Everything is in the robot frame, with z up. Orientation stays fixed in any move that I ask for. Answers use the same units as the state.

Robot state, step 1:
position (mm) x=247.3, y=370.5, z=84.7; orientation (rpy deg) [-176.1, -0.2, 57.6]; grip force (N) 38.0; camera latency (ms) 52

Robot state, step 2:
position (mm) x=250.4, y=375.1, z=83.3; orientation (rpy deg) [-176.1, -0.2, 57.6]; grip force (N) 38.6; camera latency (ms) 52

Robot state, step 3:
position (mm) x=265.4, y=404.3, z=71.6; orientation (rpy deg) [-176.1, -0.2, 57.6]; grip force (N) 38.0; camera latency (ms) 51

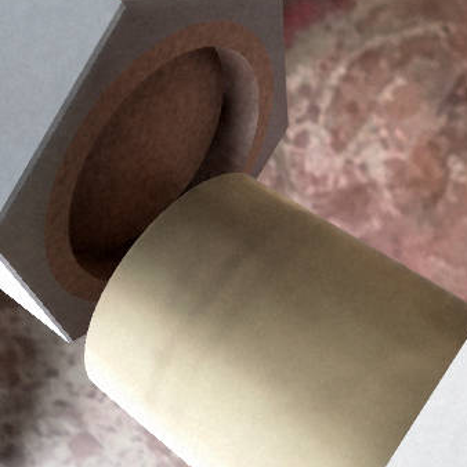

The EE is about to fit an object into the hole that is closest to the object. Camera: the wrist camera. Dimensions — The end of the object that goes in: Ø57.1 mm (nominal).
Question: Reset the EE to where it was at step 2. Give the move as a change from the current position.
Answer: x=-15.0, y=-29.2, z=11.7
